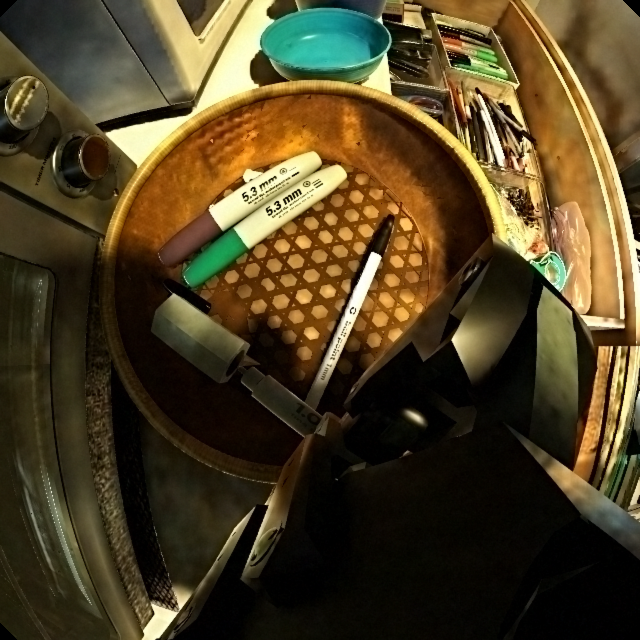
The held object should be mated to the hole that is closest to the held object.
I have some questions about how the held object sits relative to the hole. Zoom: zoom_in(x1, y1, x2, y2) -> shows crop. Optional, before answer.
zoom_in(200, 310, 350, 460)
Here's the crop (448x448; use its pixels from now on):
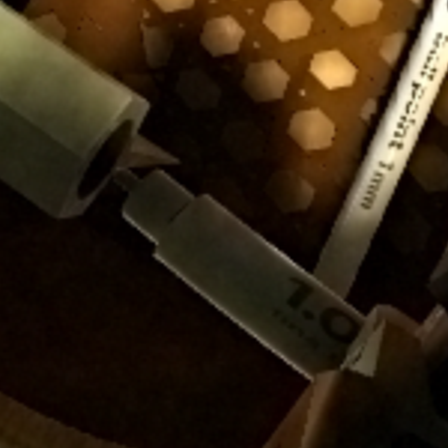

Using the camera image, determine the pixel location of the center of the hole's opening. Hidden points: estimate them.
(105, 159)

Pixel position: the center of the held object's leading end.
(116, 171)

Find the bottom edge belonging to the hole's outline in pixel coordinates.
(78, 199)

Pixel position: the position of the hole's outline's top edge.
(132, 119)

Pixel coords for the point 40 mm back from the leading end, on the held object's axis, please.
(320, 340)

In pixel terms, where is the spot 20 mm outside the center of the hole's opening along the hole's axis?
(215, 233)

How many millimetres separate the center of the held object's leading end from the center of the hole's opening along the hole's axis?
2 mm

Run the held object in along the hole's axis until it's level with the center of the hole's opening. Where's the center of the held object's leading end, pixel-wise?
(106, 164)

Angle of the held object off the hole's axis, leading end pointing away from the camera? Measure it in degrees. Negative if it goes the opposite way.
+7.6

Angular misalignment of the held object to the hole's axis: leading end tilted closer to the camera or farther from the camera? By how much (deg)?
farther, 7.6°

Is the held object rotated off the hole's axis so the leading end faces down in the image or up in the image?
up
